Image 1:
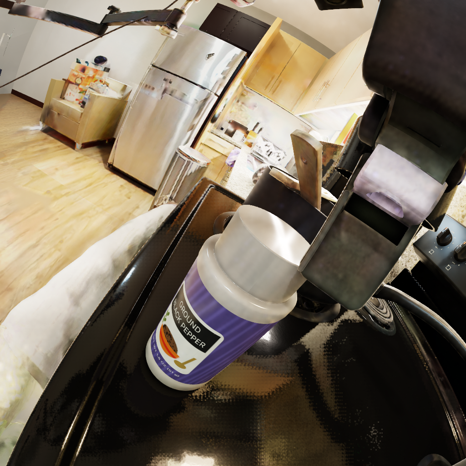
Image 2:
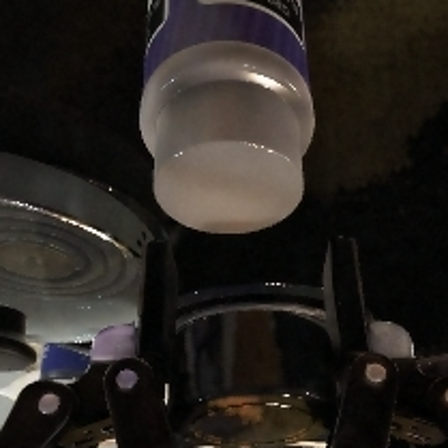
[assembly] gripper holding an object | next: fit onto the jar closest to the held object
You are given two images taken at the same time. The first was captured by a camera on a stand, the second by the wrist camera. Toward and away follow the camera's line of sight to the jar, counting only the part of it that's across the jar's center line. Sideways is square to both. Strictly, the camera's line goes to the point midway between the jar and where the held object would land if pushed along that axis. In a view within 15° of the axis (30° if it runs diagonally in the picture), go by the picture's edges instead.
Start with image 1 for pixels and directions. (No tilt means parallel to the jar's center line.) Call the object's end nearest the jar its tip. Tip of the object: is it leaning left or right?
Right.
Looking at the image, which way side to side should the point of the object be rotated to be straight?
Left
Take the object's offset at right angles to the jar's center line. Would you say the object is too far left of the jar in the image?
No
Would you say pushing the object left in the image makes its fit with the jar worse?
No
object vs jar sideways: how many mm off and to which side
23 mm, right
